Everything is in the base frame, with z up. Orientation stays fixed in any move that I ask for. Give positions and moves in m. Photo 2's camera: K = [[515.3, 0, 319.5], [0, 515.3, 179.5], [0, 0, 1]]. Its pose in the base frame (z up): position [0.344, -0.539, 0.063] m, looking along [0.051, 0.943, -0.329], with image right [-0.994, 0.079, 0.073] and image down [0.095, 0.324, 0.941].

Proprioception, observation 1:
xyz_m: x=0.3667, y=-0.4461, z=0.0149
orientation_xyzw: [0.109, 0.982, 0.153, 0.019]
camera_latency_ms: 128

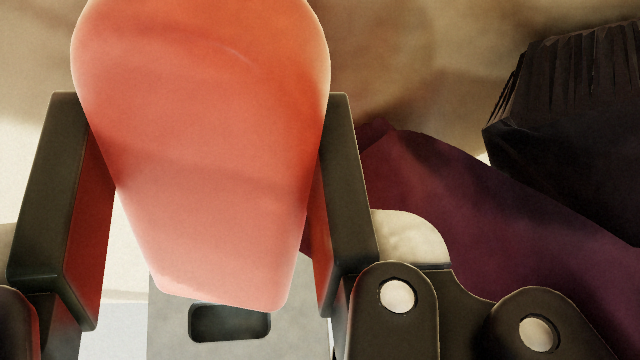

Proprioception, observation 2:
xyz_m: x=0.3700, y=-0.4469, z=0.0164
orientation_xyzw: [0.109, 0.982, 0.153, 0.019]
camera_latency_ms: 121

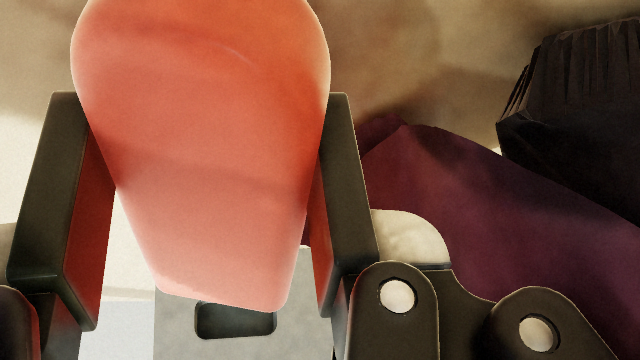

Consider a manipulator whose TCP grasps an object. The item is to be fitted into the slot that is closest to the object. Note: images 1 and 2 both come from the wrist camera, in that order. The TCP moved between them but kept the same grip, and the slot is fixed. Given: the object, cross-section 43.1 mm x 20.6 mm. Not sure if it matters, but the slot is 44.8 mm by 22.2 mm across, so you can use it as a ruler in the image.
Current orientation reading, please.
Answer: [0.109, 0.982, 0.153, 0.019]
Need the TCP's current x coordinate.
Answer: 0.3700
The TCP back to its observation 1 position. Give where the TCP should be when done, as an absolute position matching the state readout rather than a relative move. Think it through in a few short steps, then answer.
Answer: Now at x=0.3700, y=-0.4469, z=0.0164
Move by x=-0.0033, y=0.0008, z=-0.0015
x: 0.3700 - 0.0033 = 0.3667
y: -0.4469 + 0.0008 = -0.4461
z: 0.0164 - 0.0015 = 0.0149
So: x=0.3667, y=-0.4461, z=0.0149
